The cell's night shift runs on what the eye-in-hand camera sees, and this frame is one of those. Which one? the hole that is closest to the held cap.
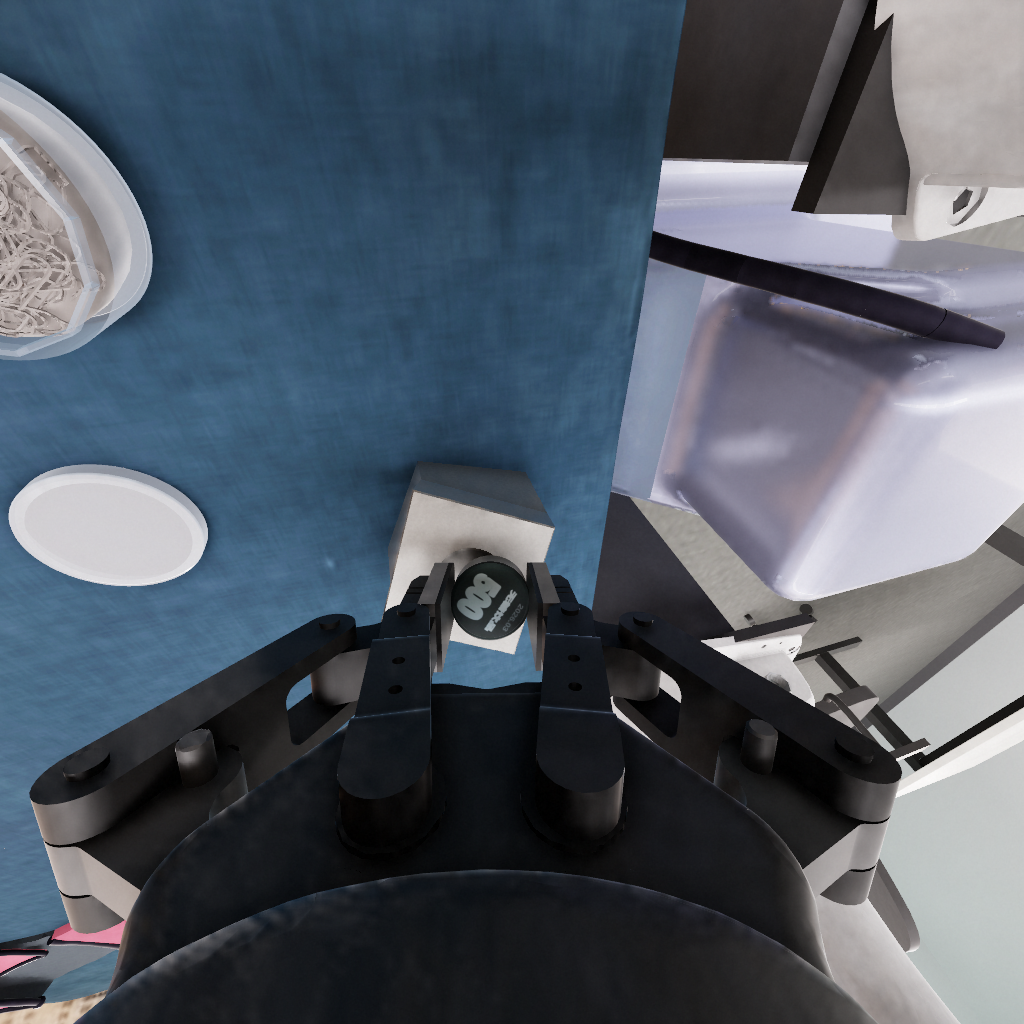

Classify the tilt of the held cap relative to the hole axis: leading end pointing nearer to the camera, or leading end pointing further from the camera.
Further

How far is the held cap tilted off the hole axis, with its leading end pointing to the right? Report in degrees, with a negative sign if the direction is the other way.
2

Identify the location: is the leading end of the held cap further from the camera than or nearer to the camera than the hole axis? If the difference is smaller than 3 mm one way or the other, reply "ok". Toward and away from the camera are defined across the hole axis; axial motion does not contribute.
ok

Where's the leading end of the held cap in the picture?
x=490, y=591

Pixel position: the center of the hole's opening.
x=471, y=582

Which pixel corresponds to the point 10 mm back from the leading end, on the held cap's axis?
x=490, y=597

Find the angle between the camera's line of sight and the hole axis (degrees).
24

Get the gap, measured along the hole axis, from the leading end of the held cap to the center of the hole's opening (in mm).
9

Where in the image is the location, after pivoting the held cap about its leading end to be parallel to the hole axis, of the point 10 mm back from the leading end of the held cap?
x=491, y=603

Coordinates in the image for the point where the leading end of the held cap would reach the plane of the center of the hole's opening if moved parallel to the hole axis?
x=490, y=581
